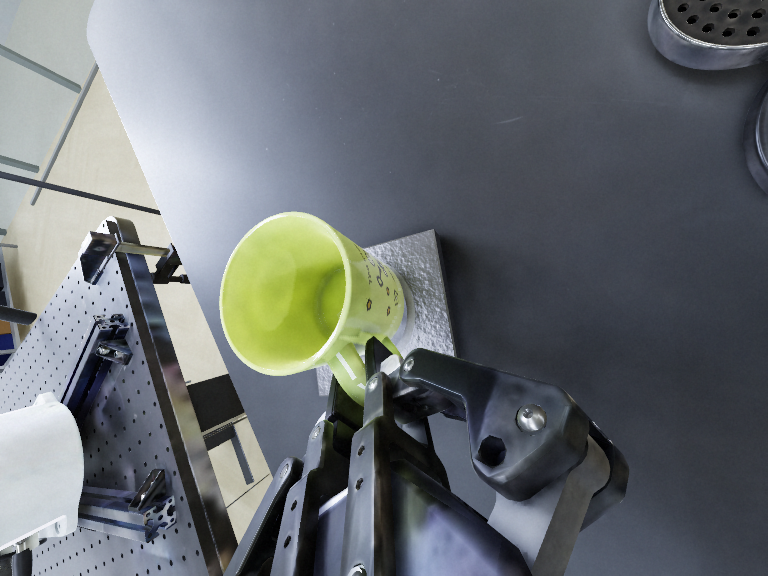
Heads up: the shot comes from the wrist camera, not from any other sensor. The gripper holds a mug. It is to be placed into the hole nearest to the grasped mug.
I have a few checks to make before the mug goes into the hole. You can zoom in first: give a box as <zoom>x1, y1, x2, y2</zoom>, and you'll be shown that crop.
<zoom>230, 170, 480, 420</zoom>
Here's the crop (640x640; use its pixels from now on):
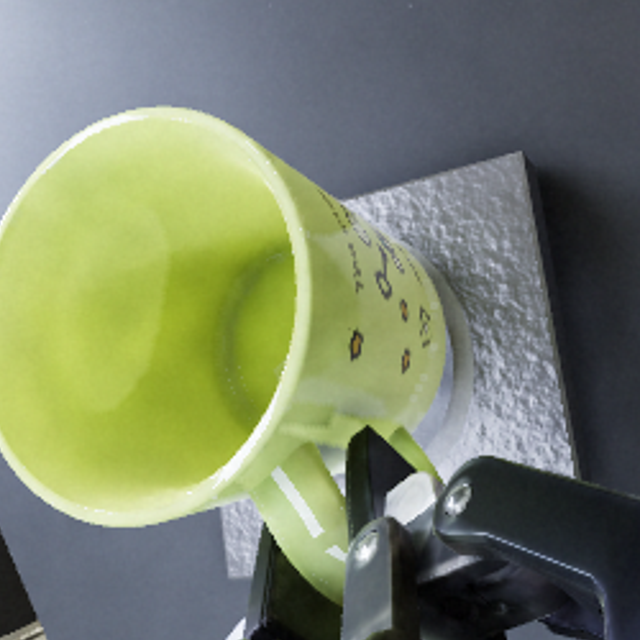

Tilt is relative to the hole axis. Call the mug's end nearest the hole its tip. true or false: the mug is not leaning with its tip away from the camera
false

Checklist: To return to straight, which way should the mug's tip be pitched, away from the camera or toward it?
The tip should be pitched 3° toward the camera.

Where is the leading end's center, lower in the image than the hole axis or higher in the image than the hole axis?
higher

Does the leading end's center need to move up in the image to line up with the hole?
no

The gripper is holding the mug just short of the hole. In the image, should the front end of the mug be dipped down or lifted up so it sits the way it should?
up

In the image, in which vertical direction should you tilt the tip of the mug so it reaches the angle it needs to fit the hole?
Up

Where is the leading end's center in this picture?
[328, 344]

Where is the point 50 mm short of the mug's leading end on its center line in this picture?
[246, 329]

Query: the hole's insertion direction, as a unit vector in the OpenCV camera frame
[0.39, 0.03, 0.92]

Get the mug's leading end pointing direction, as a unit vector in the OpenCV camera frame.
[0.35, 0.14, 0.93]

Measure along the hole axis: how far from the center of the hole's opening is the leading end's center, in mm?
7.6 mm

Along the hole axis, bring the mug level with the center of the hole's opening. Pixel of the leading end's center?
[339, 344]

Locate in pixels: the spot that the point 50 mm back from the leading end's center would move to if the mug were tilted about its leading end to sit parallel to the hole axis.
[239, 350]
